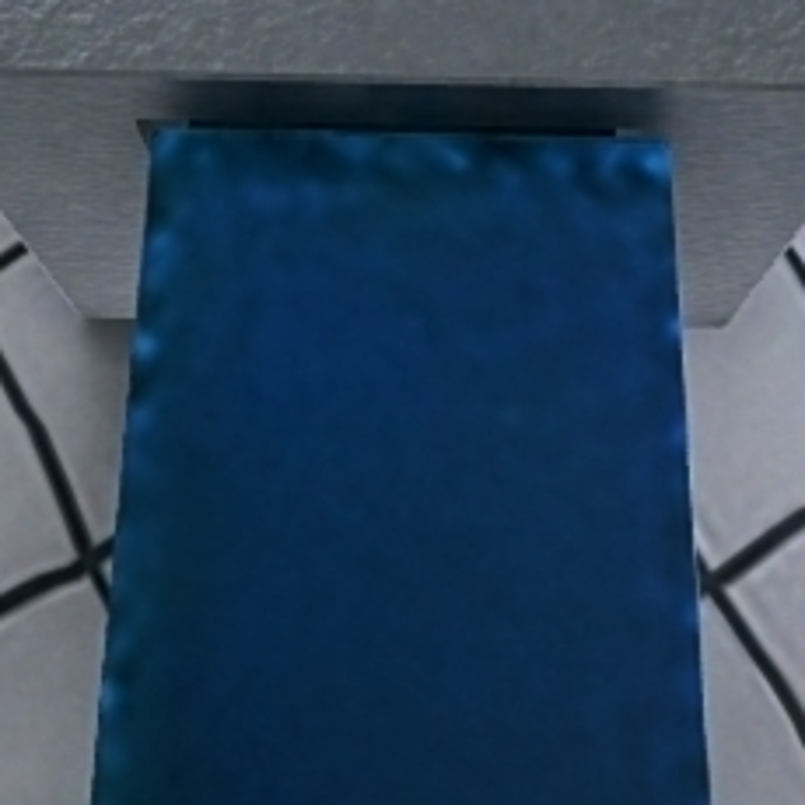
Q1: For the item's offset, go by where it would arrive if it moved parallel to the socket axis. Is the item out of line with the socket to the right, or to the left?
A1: right

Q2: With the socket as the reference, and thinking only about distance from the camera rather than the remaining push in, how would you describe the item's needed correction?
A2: Further from the camera

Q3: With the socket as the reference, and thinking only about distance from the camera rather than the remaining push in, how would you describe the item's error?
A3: Closer to the camera than the target

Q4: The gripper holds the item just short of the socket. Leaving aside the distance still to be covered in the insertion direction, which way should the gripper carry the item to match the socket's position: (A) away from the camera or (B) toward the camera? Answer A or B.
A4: A
